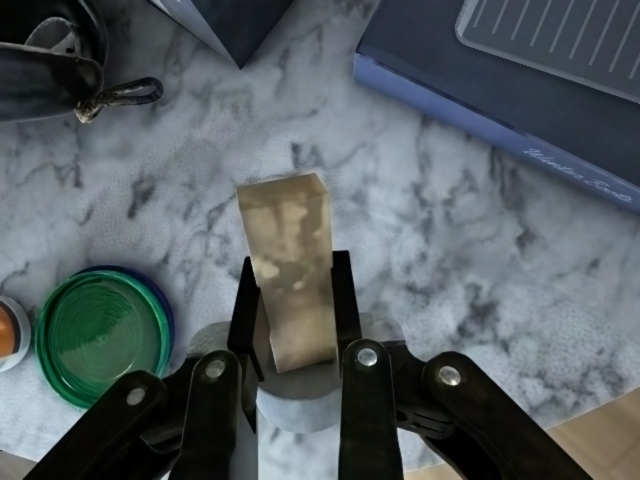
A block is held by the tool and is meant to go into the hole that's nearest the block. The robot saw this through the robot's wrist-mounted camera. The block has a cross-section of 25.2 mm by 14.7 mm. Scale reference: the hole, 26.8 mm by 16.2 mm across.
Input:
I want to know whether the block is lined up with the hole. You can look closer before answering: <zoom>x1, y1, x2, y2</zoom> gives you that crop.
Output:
<zoom>130, 130, 460, 460</zoom>
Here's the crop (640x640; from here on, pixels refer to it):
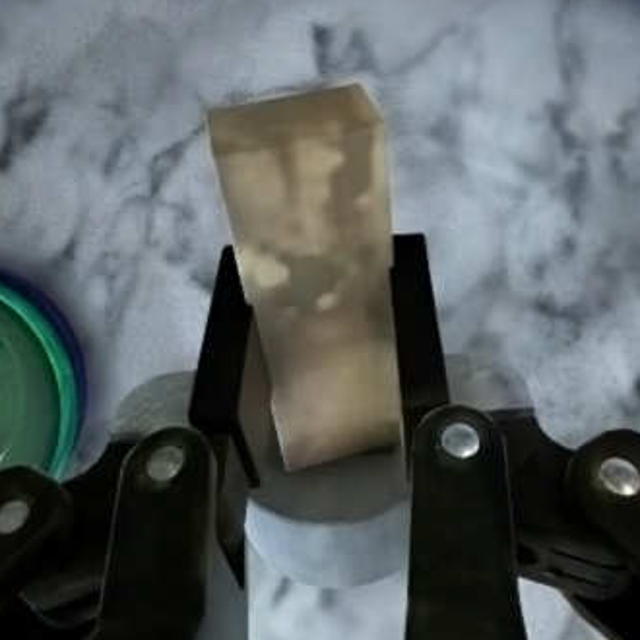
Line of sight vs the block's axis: 36.9°
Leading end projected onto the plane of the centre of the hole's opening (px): x=339, y=434
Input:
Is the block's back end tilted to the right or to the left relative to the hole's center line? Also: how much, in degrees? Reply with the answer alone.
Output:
0.6° right
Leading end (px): x=338, y=428
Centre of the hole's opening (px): x=335, y=424
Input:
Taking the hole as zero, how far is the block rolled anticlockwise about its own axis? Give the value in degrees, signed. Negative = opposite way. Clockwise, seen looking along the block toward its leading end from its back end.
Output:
18.9
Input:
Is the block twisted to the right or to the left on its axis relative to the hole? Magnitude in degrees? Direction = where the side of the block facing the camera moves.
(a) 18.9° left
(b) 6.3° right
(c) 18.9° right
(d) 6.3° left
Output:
c
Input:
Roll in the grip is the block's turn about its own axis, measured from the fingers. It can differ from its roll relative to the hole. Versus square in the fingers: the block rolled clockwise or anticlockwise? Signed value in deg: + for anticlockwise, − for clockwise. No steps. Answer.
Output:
14.0
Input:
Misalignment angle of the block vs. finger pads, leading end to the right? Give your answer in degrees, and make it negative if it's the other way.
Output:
-0.1
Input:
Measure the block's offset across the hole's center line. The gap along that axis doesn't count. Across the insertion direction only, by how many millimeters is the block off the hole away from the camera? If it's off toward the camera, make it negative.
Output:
-2.9 mm
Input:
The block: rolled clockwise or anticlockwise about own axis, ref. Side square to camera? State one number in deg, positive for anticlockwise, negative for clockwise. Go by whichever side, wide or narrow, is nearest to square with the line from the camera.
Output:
6.2
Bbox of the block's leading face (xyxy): [275, 387, 405, 474]
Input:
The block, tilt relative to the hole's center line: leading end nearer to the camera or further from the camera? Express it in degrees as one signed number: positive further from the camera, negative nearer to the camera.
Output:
5.4
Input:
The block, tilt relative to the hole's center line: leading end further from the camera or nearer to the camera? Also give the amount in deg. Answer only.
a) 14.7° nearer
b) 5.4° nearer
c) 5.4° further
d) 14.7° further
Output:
c
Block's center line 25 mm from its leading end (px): x=326, y=348
